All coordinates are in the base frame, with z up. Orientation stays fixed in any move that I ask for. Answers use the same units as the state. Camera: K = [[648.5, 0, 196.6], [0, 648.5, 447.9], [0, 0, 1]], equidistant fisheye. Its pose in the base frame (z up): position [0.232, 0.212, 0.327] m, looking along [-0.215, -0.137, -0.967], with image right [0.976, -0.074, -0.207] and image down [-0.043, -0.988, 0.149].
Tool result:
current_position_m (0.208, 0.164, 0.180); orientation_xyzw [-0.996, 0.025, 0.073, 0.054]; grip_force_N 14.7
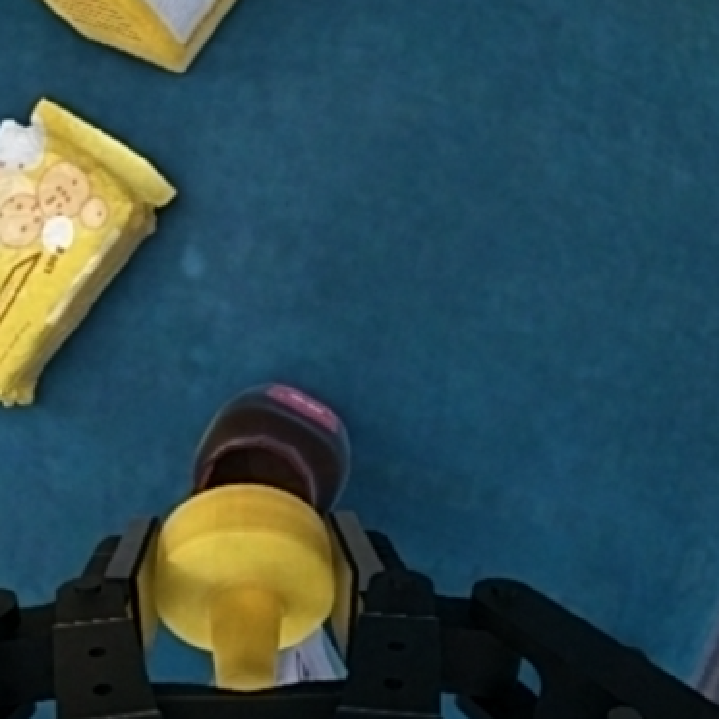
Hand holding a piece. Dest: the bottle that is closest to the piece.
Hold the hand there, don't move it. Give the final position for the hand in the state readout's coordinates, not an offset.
(0.208, 0.164, 0.180)
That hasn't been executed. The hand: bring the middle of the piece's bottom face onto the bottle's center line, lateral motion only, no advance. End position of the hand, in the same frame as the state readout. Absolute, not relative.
(0.206, 0.169, 0.180)
